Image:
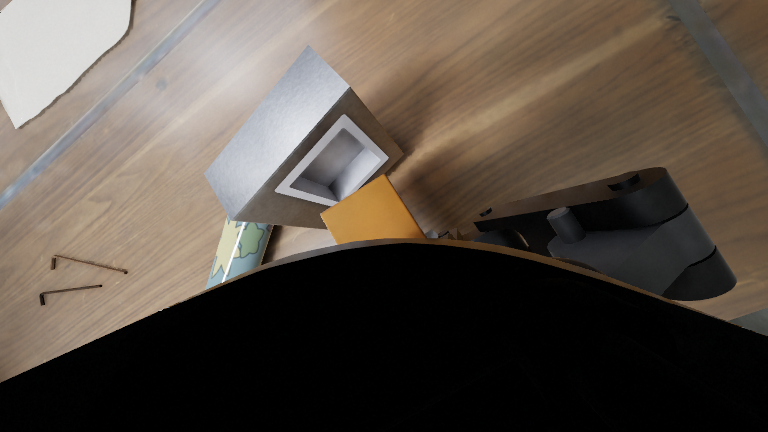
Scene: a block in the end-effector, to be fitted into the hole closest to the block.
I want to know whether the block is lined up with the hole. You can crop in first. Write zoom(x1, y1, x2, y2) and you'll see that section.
zoom(240, 90, 430, 280)
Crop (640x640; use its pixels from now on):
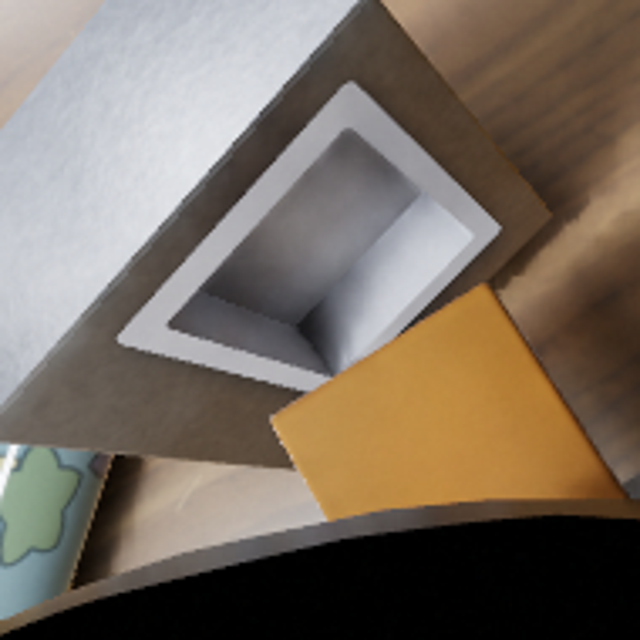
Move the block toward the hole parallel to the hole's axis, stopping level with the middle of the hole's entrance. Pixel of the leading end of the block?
(339, 279)
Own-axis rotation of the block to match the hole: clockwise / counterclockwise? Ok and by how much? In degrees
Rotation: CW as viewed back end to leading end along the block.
Counterclockwise, 8°
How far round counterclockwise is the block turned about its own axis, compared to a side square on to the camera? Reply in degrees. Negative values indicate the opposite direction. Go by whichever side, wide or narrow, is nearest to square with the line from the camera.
9
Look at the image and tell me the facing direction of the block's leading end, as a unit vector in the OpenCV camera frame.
[-0.50, -0.85, 0.16]
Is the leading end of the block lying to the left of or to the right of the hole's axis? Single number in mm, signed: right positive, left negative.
-0.6
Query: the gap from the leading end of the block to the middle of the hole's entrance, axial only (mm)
25.7 mm
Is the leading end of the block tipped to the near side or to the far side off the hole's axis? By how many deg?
Near side, 9°
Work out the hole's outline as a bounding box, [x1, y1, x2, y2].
[162, 124, 475, 379]
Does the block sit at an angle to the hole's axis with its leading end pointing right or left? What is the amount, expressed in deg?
Right, 9°
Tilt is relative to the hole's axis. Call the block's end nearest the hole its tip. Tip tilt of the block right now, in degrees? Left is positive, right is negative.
-9°
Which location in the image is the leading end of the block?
(415, 371)
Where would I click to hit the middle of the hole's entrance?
(340, 275)
